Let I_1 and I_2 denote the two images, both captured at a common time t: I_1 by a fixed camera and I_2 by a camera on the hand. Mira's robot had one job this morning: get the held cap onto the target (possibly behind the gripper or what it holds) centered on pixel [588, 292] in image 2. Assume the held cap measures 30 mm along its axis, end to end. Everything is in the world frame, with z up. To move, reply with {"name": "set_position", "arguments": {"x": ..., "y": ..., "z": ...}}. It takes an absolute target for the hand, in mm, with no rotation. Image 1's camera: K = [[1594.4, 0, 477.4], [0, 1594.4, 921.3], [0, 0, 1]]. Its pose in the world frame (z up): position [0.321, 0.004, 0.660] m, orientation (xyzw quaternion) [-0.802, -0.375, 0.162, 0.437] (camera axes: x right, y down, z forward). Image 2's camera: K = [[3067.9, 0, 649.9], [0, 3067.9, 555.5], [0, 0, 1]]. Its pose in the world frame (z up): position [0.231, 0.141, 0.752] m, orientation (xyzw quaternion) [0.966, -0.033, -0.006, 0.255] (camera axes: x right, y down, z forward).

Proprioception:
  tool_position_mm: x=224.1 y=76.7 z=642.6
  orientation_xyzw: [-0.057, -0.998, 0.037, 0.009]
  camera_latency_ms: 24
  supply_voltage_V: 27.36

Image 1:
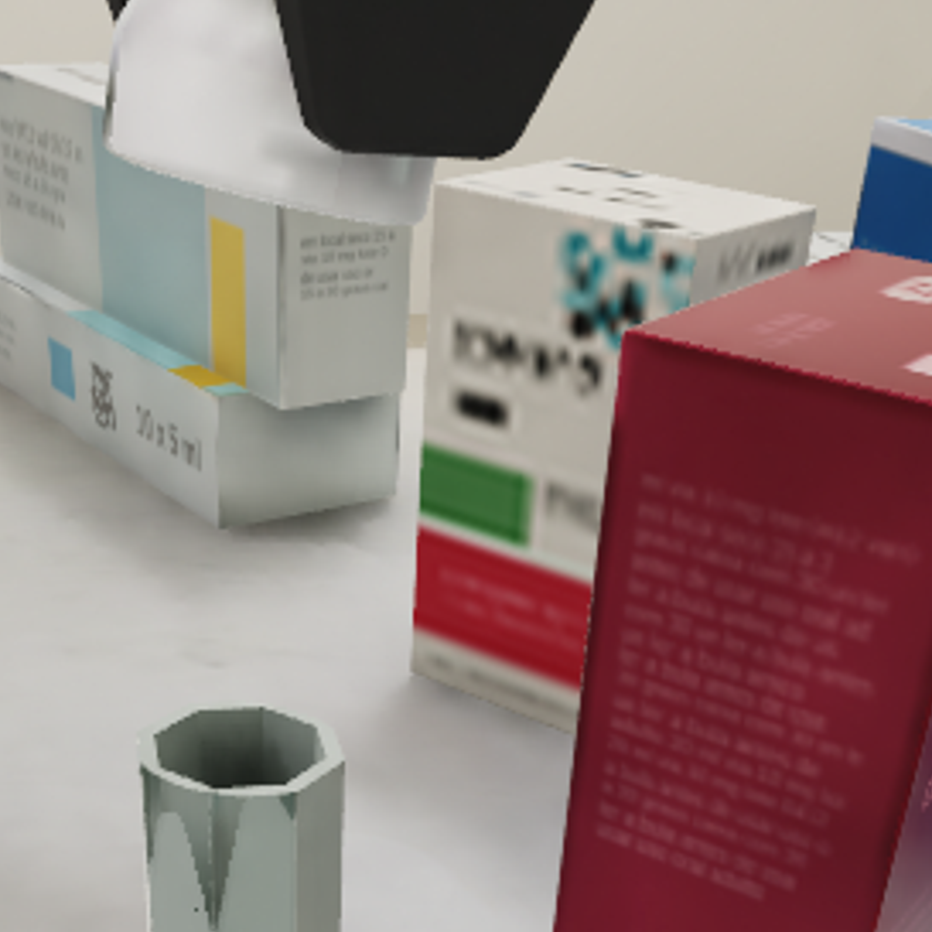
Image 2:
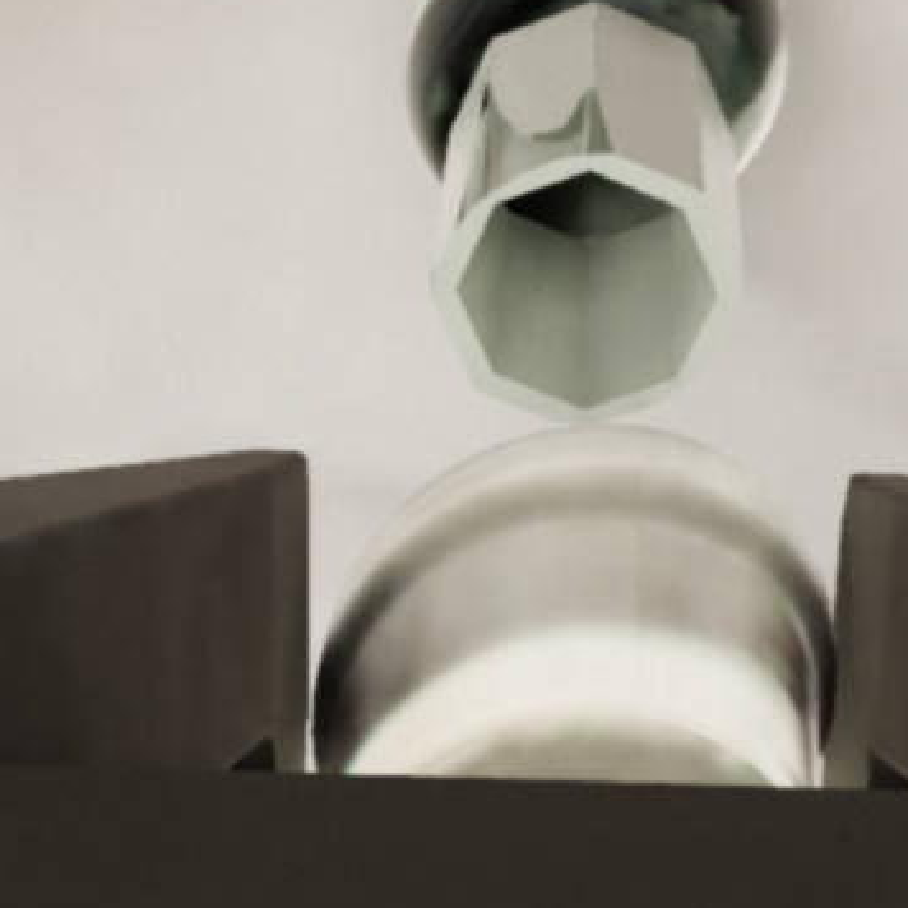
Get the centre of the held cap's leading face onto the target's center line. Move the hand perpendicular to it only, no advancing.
{"name": "set_position", "arguments": {"x": 223.9, "y": 74.0, "z": 642.6}}
